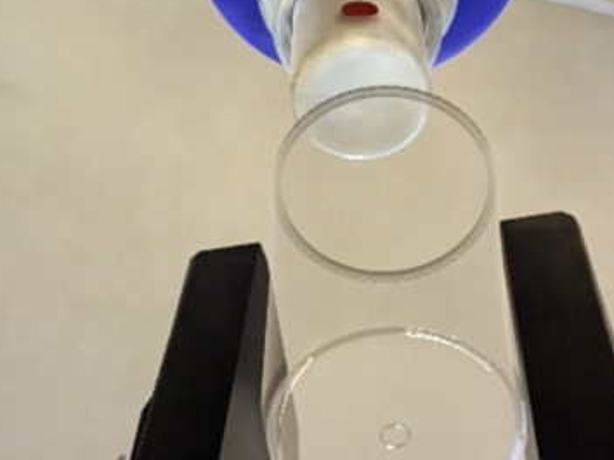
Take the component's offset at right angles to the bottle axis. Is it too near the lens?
No
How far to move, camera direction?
2 mm toward the camera.
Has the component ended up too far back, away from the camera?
Yes
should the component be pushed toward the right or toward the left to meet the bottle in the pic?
toward the left
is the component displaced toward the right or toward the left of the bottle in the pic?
toward the right
